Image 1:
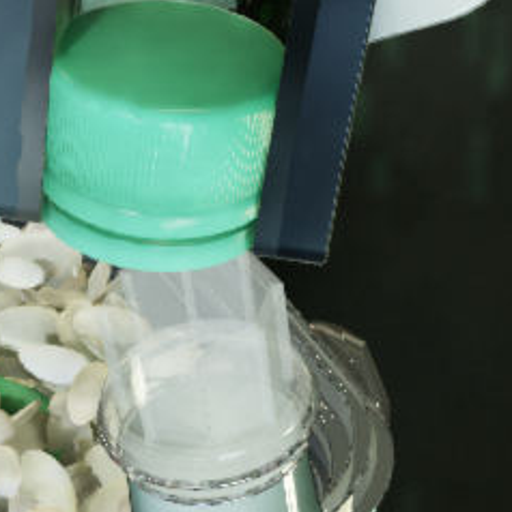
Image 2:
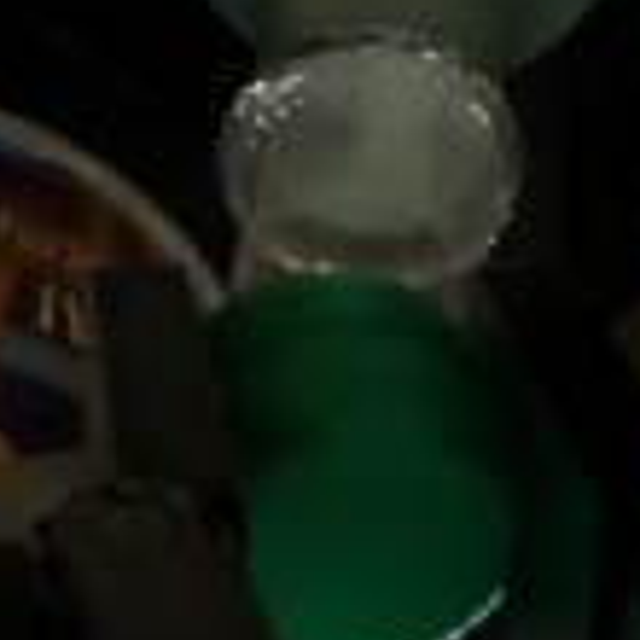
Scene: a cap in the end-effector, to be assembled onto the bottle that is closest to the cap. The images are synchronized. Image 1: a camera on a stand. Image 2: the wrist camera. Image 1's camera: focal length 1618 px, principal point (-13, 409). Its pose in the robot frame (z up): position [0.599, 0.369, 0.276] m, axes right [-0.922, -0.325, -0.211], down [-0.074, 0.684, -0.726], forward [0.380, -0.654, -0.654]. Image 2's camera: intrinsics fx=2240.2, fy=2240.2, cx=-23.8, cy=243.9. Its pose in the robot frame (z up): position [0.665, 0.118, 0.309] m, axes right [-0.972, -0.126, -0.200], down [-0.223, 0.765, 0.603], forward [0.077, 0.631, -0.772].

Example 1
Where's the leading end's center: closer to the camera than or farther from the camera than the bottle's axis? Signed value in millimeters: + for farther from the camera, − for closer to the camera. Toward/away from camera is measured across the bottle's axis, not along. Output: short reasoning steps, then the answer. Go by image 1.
Image 1: leading end at (152, 204), bottle at (188, 299)
Image 2: leading end at (316, 399), bottle at (355, 282)
Let g be the gap along the axis, d the offset away from image 1's camera, and s the offset to the right in image 1
s ≈ -2.1 mm
In image 1 it looks 10.7 mm out along the axis: 0.78 g + 0.62 d = 10.7
In image 2 it looks 9.5 mm out along the axis: 0.62 g - 0.77 d - 0.17 s = 9.5
Solving: g = 14.1 mm, d = -0.5 mm
Final answer: -0.5
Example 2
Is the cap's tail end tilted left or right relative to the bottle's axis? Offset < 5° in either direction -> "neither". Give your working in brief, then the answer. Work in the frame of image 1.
Leading end at (152, 204)
10 mm back along its center line: (161, 123)
If it were straight, that would be at (138, 126)
The difference has a component of 23.0 px right
At about 9.81 px/mm, that's 23.0 / 9.81 = 2.3 mm
Its tail end leans asin(2.3 / 10) = 13° that way, so its leading end points left
Final answer: Right
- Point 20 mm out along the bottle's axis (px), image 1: (164, 152)
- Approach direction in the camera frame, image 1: [0.21, 0.73, 0.65]
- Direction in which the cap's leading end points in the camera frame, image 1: [-0.02, 0.76, 0.65]
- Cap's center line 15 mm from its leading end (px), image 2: (347, 525)
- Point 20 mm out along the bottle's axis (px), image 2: (337, 444)
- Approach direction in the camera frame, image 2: [0.20, -0.60, 0.77]
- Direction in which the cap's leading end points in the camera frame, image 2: [-0.03, -0.56, 0.83]
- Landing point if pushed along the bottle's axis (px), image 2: (330, 288)
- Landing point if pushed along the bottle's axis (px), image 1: (170, 305)
